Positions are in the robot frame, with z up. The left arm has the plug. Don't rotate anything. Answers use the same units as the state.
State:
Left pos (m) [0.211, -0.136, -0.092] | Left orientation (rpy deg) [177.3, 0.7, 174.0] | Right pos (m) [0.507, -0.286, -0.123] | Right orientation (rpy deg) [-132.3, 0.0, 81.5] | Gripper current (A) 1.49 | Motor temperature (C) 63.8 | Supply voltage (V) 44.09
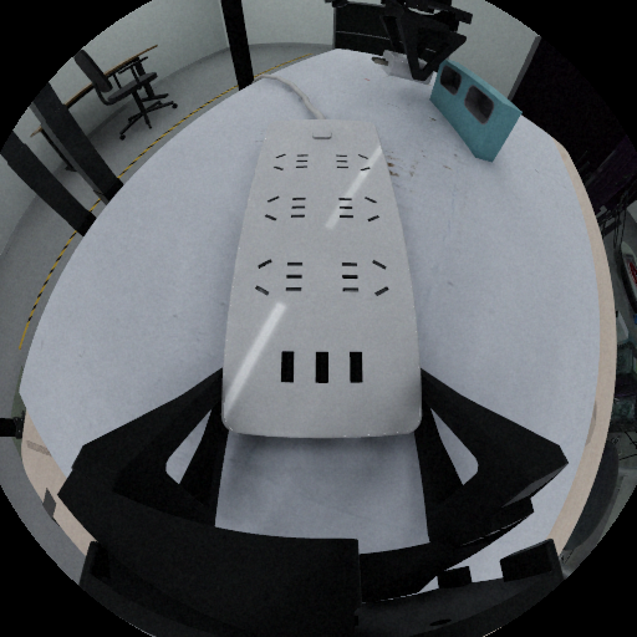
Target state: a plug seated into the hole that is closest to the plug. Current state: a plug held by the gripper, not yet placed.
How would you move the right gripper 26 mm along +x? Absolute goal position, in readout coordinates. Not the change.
[0.533, -0.286, -0.123]
